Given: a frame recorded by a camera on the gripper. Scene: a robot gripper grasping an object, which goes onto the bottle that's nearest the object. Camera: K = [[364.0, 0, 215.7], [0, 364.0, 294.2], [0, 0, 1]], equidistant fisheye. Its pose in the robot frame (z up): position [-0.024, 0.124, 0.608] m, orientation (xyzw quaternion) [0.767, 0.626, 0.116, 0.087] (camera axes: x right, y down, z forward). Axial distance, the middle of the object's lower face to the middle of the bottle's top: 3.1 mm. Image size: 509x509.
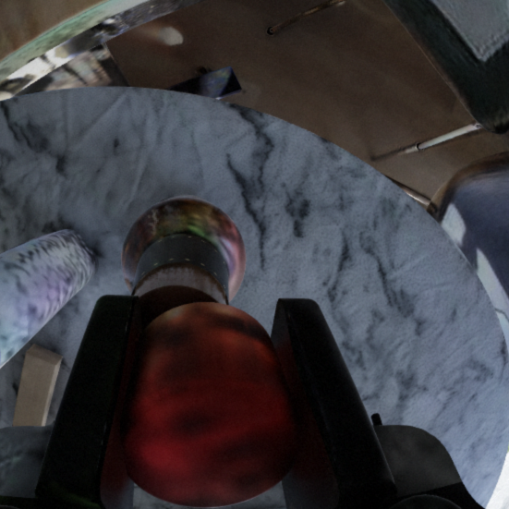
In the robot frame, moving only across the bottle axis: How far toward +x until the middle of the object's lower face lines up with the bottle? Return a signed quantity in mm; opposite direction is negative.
-5
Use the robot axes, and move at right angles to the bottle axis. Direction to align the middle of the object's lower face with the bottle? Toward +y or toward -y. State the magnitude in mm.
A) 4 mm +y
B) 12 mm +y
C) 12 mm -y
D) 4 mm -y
D
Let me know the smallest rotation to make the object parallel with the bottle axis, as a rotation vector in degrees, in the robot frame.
[-1, -6, 0]
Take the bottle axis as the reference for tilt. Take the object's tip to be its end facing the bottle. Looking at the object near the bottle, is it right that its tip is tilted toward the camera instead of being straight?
Yes
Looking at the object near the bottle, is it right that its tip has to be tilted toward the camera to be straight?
No
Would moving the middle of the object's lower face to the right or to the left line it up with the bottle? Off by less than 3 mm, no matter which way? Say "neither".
left
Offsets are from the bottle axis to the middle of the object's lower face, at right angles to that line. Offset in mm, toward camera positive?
-4 mm
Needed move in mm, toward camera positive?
4 mm
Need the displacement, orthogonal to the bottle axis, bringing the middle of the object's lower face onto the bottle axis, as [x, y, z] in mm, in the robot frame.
[-4.6, -4.0, 0.0]
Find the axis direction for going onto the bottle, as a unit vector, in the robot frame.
[0.00, 0.00, -1.00]
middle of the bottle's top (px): (176, 342)
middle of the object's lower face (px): (203, 368)
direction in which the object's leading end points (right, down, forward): [-0.08, -0.38, 0.92]
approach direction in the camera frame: [-0.07, -0.28, 0.96]
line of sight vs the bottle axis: 24°
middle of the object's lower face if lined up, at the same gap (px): (175, 349)
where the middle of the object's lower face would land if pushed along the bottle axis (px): (203, 360)
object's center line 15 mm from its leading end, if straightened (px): (208, 417)
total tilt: 6°
